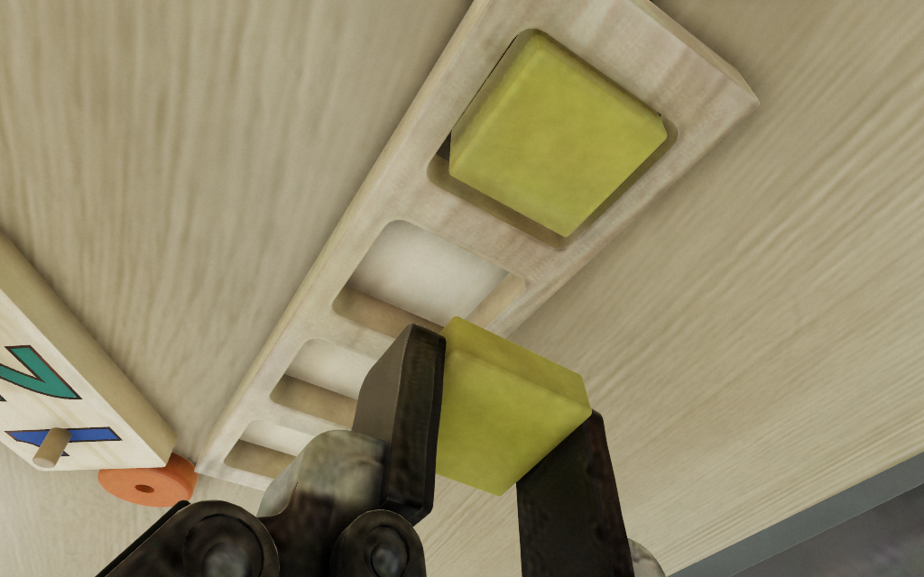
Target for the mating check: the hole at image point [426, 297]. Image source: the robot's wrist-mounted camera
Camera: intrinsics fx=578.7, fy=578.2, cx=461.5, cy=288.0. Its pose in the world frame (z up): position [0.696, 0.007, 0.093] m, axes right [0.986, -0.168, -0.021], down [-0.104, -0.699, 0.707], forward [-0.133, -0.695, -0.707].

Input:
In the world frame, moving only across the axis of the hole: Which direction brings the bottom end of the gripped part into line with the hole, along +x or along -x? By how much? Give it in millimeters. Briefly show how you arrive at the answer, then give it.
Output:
Move right ≈ -12.9 mm, along [0.98, -0.21, 0.00]
Move farther from the camera ≈ 7.9 mm, along [-0.21, -0.98, 0.00]
x: -12.9 × 0.98 + 7.9 × -0.21 = -14.3 mm
=> 14.3 mm -x

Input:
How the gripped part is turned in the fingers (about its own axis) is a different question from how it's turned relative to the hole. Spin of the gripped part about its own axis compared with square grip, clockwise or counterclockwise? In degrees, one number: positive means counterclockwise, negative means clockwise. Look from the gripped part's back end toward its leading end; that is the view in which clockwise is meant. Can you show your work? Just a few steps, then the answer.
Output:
Across its leading end, its midline runs from [411, 364] to [537, 418]
Square in the fingers, that would run from [412, 364] to [537, 418]
So it's rolled about 0°
=> 0

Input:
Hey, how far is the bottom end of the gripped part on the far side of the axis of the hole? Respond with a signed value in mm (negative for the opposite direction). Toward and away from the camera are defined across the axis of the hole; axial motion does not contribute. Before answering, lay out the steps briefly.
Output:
Leading end at [477, 392], hole at [426, 297]
Gap along the axis ≈ 34.4 mm
Pushed straight in, it lands at [477, 278]
Its miss has a component of 21.9 px closer to the camera
Scale that way ≈ 2.77 px/mm
Offset = 21.9 / 2.77 = 7.9 mm
=> -7.9

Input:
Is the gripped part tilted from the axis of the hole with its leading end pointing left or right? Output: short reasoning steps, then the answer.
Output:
Leading end at [477, 392]
10 mm back along its center line: [480, 430]
If it were straight, that would be at [477, 435]
The difference has a component of 2.4 px right
At about 5.12 px/mm, that's 2.4 / 5.12 = 0.5 mm
Its back end leans asin(0.5 / 10) = 3° that way, so its leading end points left
=> left

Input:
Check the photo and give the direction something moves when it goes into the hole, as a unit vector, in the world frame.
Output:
[0.00, 0.00, -1.00]

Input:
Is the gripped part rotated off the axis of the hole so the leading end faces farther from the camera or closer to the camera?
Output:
farther

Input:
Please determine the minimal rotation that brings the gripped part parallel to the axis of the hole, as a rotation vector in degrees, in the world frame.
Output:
[8, -5, 0]

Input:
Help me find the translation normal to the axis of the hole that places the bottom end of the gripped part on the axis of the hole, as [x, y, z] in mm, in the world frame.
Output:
[-14.3, -5.0, 0.0]
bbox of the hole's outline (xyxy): [326, 214, 532, 362]
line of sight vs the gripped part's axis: 47 degrees
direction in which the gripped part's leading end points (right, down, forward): [-0.03, -0.59, 0.81]
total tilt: 9 degrees
